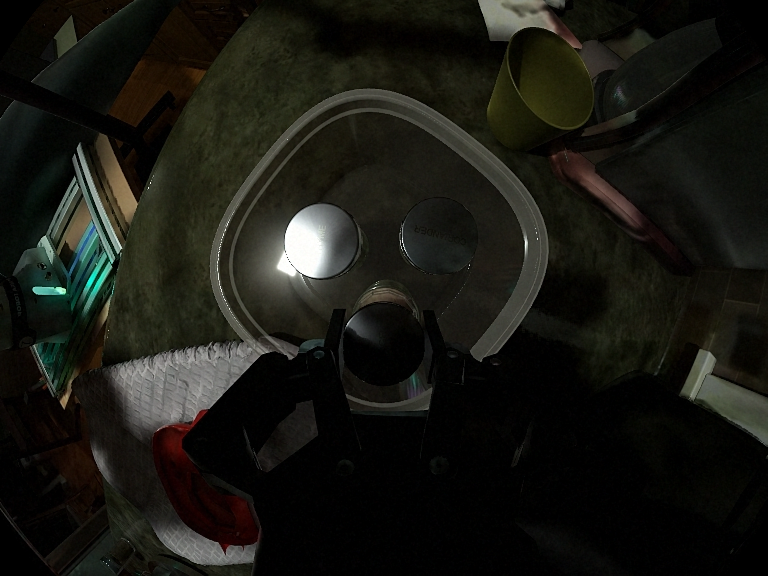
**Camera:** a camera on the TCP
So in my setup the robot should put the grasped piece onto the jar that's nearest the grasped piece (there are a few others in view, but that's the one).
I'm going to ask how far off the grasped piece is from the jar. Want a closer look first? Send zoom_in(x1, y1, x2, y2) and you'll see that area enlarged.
zoom_in(290, 250, 450, 410)
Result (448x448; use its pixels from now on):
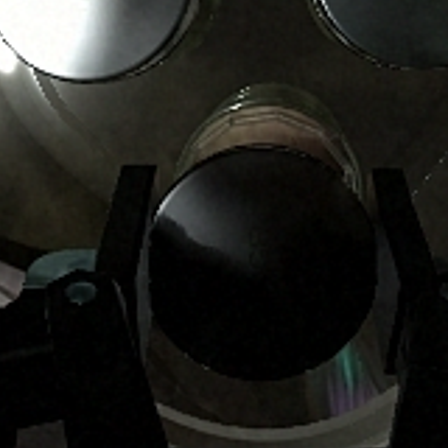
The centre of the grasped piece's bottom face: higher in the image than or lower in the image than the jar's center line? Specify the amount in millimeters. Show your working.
Leading end at [261, 256], jar at [266, 207]
Gap along the axis ≈ 4.4 mm
Pushed straight on, it lands at [261, 251]
Its miss has a component of 43.6 px toward the bottom of the picture
Scale that way ≈ 4.83 px/mm
Offset = 43.6 / 4.83 = 9.0 mm
=> Lower, 9.0 mm
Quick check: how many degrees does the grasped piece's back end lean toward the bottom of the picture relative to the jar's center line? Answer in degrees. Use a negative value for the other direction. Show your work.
Leading end at [261, 256]
10 mm back along its center line: [260, 263]
If it were straight, that would be at [259, 270]
The difference has a component of 6.2 px toward the top of the picture
At about 5.17 px/mm, that's 6.2 / 5.17 = 1.2 mm
Its back end leans asin(1.2 / 10) = 7° that way, so its leading end points toward the bottom of the picture
=> -7
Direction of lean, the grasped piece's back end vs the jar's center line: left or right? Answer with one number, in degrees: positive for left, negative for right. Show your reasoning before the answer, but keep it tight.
Leading end at [261, 256]
10 mm back along its center line: [260, 263]
If it were straight, that would be at [259, 270]
The difference has a component of 0.8 px right
At about 5.39 px/mm, that's 0.8 / 5.39 = 0.1 mm
Its back end leans asin(0.1 / 10) = 1° that way, so its leading end points left
=> -1
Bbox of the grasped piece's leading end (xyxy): [149, 143, 373, 365]
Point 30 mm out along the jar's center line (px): [261, 243]
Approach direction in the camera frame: [0.03, -0.08, 1.00]
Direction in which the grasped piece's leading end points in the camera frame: [0.01, 0.04, 1.00]
